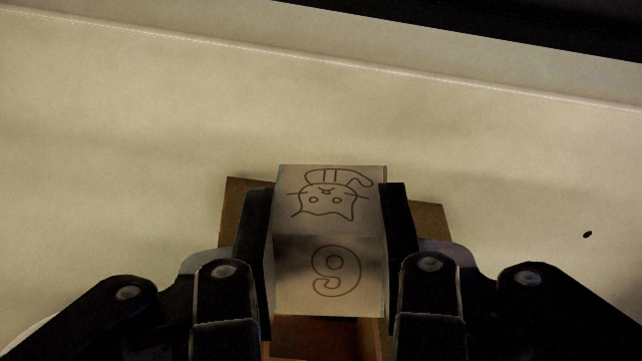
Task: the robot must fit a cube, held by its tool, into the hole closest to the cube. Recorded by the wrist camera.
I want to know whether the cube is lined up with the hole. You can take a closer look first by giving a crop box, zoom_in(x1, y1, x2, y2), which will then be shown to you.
zoom_in(190, 131, 420, 361)
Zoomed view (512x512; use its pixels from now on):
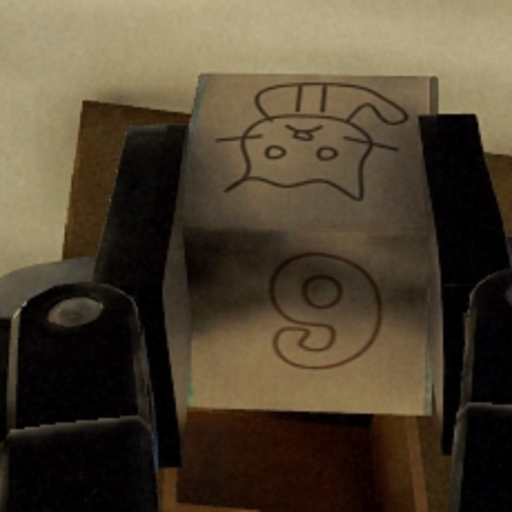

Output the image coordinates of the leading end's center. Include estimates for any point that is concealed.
(315, 327)

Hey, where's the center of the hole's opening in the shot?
(293, 420)

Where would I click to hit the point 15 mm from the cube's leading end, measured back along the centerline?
(313, 239)

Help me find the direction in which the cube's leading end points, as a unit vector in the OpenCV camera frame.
[0.03, 0.80, 0.60]

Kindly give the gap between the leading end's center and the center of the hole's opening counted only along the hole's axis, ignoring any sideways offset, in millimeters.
17.7

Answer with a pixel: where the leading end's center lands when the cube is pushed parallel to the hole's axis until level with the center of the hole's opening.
(289, 419)

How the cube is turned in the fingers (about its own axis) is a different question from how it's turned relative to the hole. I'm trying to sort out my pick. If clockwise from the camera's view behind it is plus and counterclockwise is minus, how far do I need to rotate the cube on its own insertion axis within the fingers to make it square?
-5°

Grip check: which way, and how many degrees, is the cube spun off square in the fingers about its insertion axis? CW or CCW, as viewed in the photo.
CW 5°

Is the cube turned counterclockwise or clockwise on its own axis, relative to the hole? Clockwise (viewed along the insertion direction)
Clockwise

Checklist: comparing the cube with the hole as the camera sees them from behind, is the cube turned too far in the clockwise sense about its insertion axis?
Yes

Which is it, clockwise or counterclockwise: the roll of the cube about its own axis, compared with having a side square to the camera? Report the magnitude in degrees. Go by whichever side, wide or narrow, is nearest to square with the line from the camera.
5° clockwise
